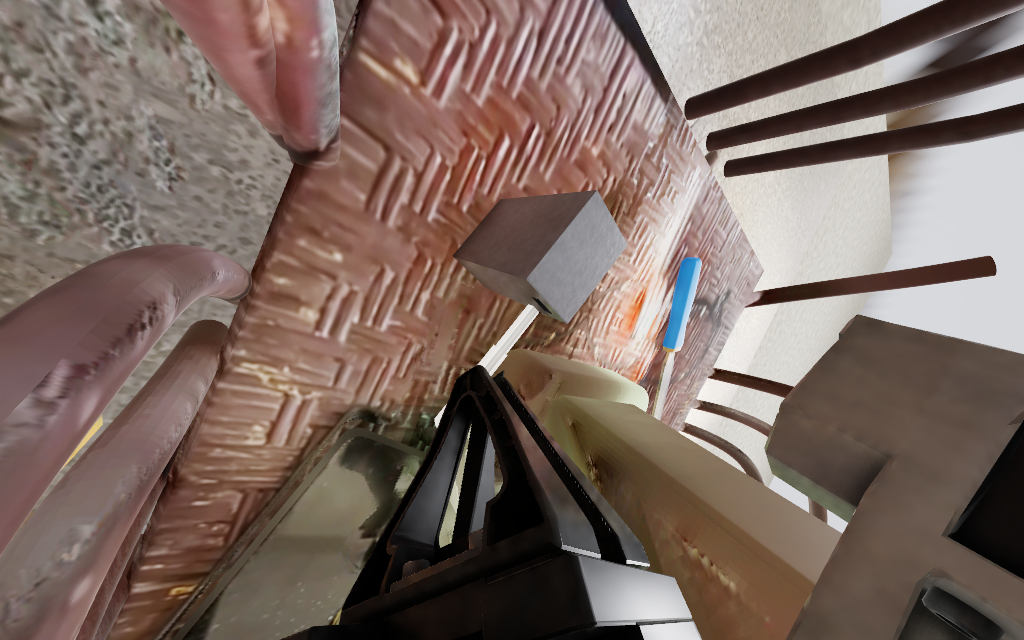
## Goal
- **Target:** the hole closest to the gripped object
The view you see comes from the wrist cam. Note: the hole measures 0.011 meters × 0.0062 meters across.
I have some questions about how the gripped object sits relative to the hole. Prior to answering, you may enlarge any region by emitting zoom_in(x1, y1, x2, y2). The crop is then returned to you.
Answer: zoom_in(490, 260, 590, 360)
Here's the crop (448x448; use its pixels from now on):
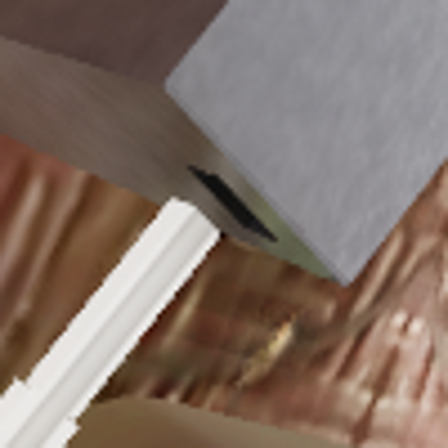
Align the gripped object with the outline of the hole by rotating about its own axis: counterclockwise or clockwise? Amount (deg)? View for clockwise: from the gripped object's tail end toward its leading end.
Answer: Unclear from this view: somewhere between 7 degrees clockwise and 21 degrees counterclockwise. I'd look again from closer, or from another side.
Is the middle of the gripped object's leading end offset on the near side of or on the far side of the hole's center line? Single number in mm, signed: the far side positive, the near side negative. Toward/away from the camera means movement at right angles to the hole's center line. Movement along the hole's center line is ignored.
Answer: 5.7
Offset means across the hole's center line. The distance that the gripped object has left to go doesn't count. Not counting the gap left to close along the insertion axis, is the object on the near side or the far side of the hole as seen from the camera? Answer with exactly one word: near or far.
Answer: far
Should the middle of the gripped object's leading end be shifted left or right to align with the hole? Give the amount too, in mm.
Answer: 2.0 mm right
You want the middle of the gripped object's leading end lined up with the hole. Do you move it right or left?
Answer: right
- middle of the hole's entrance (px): [232, 203]
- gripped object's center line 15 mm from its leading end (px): [104, 331]
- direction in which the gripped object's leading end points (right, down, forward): [0.62, -0.78, 0.10]
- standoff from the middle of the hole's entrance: 1.8 mm
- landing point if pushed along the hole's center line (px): [208, 200]
